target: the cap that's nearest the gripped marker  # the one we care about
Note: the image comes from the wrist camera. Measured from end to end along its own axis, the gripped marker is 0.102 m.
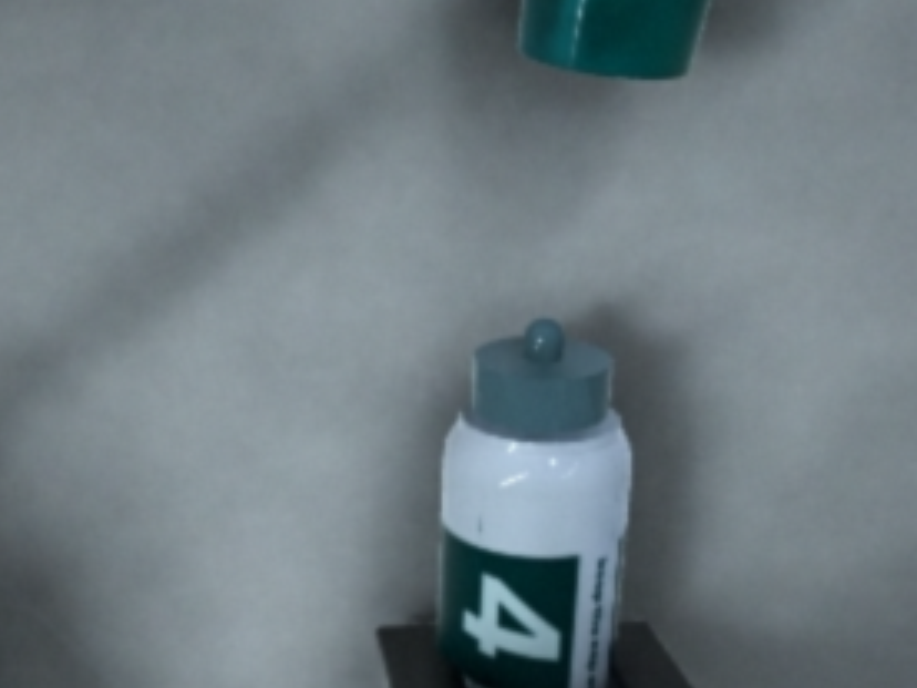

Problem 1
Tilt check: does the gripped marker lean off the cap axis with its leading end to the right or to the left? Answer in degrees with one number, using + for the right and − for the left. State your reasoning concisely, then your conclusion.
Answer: Leading end at (545, 318)
30 mm back along its center line: (526, 611)
If it were straight, that would be at (491, 604)
The difference has a component of 35.3 px to the right
At about 10.32 px/mm, that's 35.3 / 10.32 = 3.4 mm
Its rear end leans asin(3.4 / 30) = 7° that way, so its leading end points to the left
Final answer: -7
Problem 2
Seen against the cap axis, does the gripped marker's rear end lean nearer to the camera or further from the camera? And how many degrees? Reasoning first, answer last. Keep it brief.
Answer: Leading end at (545, 318)
30 mm back along its center line: (526, 611)
If it were straight, that would be at (491, 604)
The difference has a component of 1.8 px nearer to the camera
At about 4.76 px/mm, that's 1.8 / 4.76 = 0.4 mm
Its rear end leans asin(0.4 / 30) = 1° that way, so its leading end points further from the camera
Final answer: nearer, 1°
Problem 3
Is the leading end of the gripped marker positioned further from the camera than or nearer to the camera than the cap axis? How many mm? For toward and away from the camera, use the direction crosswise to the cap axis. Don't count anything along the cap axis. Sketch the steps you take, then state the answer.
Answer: Leading end at (545, 318), cap at (602, 61)
Gap along the axis ≈ 23.0 mm
Pushed straight in, it lands at (592, 63)
Its miss has a component of 3.2 px nearer to the camera
Scale that way ≈ 1.95 px/mm
Offset = 3.2 / 1.95 = 1.6 mm
Final answer: nearer, 1.6 mm
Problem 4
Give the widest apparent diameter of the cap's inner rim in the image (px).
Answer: 157 px
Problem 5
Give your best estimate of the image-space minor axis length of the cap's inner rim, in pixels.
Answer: 26 px
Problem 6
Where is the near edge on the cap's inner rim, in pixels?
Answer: (600, 74)
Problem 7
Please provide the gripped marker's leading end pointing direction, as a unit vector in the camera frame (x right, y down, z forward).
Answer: [-0.01, -0.92, -0.39]
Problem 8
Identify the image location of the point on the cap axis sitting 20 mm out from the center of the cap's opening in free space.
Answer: (560, 283)
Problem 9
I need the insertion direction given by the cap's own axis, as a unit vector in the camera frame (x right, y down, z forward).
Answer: [0.10, -0.90, -0.42]
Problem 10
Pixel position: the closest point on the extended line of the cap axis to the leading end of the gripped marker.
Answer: (555, 314)
